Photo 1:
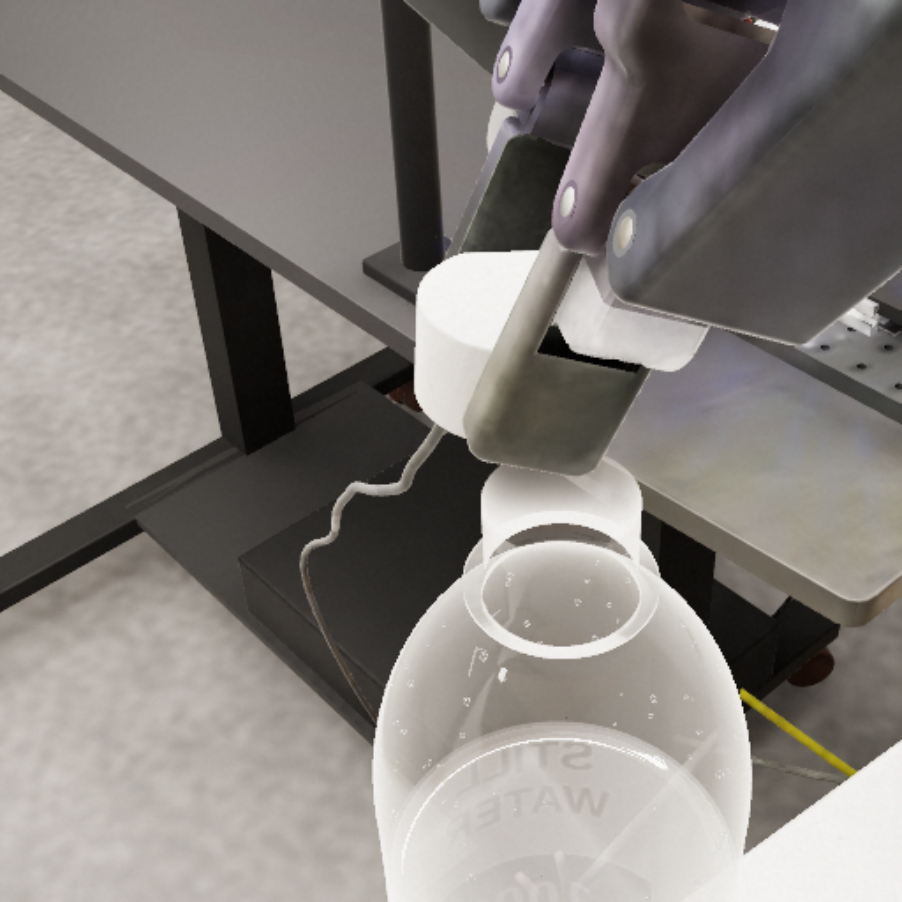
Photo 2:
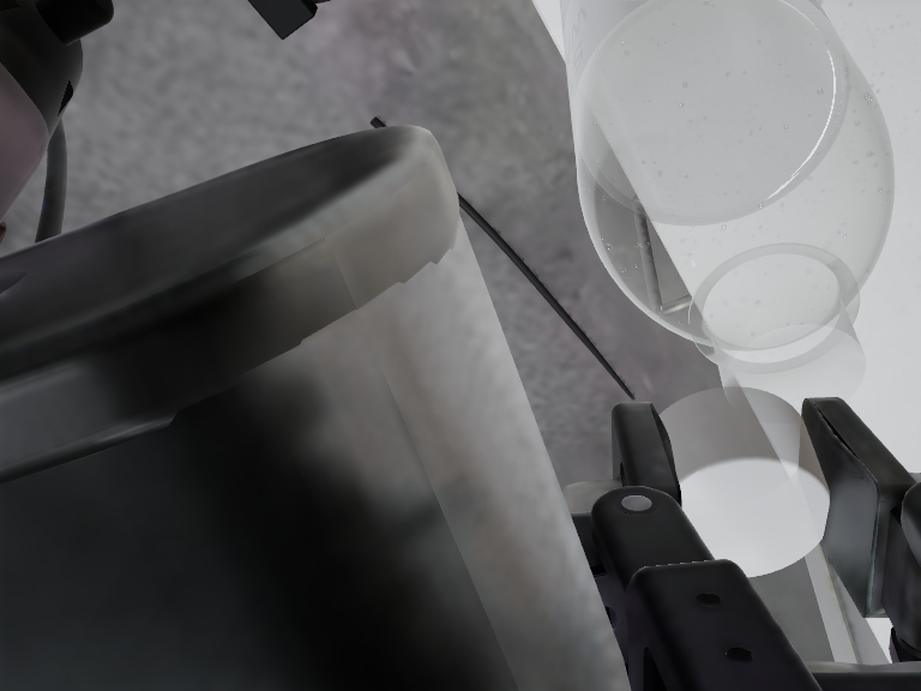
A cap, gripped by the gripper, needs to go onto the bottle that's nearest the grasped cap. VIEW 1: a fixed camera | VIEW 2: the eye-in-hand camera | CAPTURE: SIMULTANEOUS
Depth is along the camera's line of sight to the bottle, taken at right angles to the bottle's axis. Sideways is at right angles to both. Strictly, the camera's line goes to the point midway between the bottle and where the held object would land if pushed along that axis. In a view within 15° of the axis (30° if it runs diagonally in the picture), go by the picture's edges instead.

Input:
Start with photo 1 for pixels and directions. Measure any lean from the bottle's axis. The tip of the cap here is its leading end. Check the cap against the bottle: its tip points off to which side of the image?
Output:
Left

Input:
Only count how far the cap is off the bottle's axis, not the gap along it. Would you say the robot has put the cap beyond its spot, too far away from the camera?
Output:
Yes

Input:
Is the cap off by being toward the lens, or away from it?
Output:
Away from the lens, 12.9 mm.

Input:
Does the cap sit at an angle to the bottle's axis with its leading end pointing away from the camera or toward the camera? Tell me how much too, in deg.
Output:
Toward, 1°
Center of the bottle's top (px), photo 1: (560, 575)
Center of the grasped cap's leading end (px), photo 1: (506, 388)
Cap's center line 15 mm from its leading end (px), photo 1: (512, 310)
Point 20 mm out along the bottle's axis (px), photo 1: (561, 487)
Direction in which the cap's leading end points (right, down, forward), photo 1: [-0.04, 0.77, 0.64]
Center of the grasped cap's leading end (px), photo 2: (723, 449)
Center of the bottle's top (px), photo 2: (774, 315)
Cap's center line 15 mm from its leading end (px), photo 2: (738, 510)
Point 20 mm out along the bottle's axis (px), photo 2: (796, 386)
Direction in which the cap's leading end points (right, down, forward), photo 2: [0.05, -0.60, 0.80]
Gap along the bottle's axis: 30.1 mm
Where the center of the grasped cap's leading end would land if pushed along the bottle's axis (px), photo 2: (698, 339)
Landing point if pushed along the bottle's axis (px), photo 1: (510, 523)
